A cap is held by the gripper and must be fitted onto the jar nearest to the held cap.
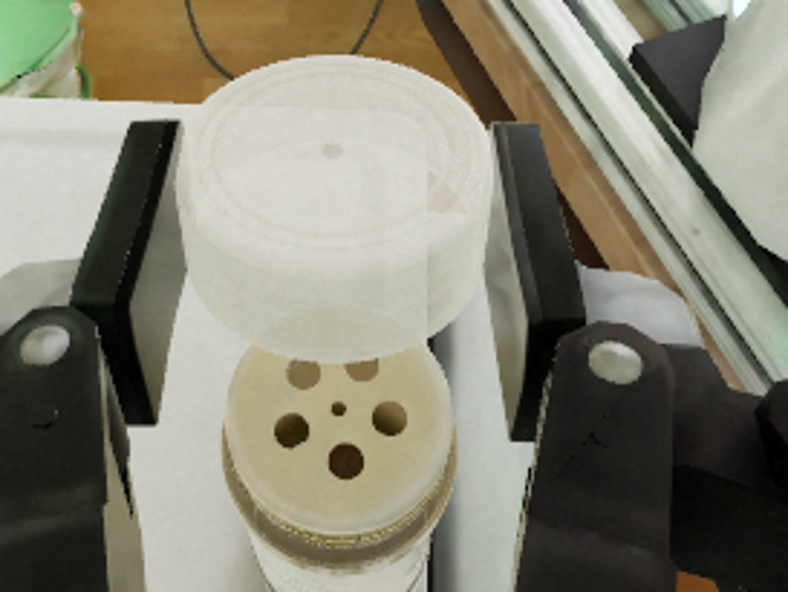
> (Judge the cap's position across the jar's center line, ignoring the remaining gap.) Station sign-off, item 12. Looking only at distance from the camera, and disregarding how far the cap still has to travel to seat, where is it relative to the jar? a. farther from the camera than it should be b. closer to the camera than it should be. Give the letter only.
a

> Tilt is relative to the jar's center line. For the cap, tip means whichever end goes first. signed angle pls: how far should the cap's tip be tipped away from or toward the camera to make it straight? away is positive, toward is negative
+14°
